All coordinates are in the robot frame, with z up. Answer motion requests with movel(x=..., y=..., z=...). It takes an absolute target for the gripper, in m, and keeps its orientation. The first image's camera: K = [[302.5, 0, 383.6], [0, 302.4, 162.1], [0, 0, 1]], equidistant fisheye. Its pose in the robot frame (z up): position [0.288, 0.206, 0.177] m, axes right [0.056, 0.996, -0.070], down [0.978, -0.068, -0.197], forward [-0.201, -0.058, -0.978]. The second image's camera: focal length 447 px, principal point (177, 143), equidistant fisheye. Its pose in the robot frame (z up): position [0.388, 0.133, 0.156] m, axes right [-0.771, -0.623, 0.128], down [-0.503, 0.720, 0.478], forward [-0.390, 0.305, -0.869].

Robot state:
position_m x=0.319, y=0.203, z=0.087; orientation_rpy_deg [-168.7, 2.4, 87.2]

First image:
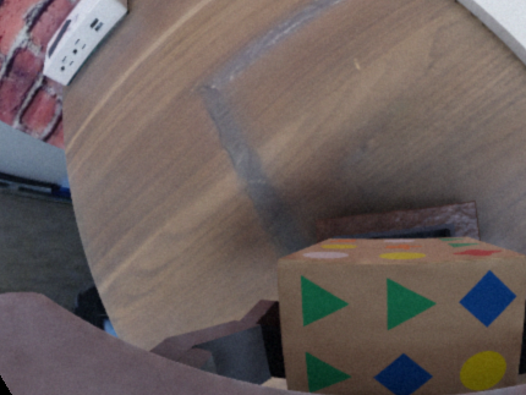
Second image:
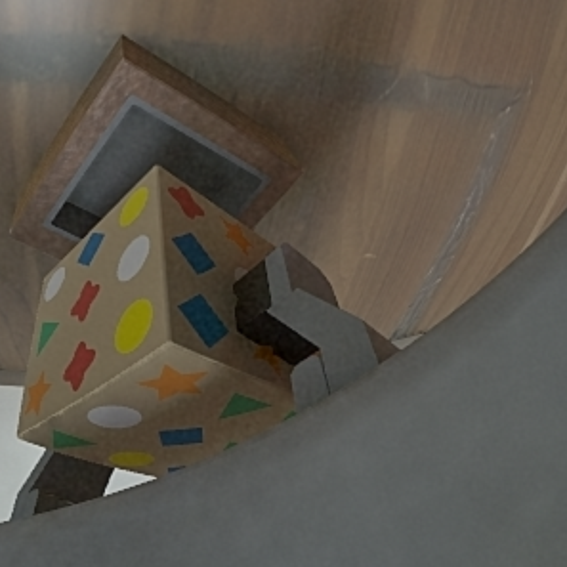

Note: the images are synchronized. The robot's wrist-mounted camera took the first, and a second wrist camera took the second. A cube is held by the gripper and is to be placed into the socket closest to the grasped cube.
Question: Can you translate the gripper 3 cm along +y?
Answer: movel(x=0.319, y=0.233, z=0.087)

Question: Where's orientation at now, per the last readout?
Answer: [-168.7, 2.4, 87.2]

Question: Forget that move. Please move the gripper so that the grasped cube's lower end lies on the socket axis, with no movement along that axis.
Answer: movel(x=0.320, y=0.202, z=0.087)
